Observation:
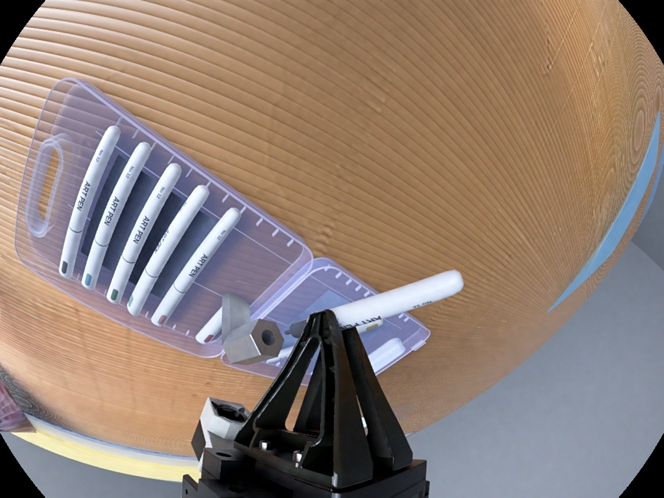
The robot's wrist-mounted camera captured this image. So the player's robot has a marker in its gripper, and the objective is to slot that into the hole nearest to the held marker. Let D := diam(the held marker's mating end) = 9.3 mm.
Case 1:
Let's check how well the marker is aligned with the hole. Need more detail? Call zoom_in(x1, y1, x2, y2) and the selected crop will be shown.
zoom_in(230, 300, 330, 400)
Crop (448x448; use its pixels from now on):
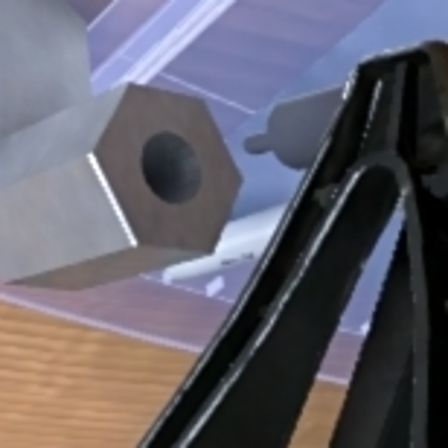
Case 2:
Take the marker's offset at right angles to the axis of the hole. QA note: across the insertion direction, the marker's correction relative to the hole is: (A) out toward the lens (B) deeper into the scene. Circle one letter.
A
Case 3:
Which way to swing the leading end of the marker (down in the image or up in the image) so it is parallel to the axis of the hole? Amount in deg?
5.2° down
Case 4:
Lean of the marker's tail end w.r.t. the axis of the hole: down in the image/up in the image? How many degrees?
5.2° down
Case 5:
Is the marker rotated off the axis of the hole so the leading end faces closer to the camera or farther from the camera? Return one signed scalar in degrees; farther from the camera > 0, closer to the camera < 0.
3.9
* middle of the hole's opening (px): [171, 168]
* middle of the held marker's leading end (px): [246, 146]
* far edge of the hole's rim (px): [198, 158]
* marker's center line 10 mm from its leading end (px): [297, 134]
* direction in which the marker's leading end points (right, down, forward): [-0.76, 0.36, 0.55]
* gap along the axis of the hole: 13 mm
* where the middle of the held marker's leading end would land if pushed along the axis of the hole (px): [184, 169]
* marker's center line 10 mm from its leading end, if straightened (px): [298, 126]
